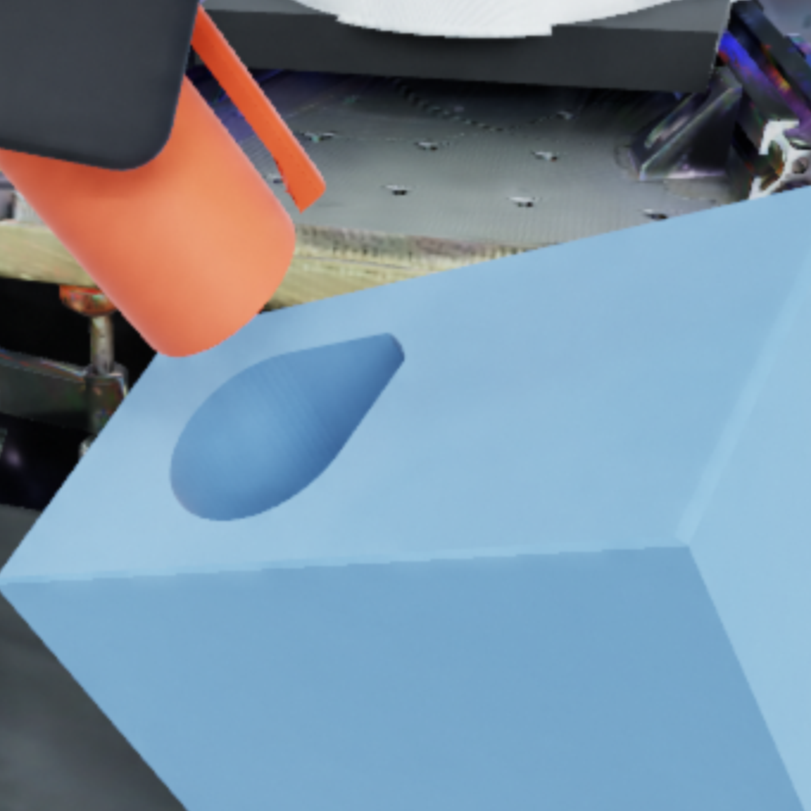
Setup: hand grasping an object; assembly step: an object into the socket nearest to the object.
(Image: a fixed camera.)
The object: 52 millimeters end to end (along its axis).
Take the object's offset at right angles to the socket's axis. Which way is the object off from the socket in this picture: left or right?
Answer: right
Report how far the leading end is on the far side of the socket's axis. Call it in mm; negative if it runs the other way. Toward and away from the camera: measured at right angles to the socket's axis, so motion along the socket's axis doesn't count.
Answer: 1.9
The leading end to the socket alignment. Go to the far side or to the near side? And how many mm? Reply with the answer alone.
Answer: Near side, 1.9 mm
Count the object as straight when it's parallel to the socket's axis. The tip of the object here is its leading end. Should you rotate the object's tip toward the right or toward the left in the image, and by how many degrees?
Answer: Toward the left, 6.9°
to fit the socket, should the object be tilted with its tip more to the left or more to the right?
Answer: left
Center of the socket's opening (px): (270,425)
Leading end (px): (227,275)
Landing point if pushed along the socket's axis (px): (299,394)
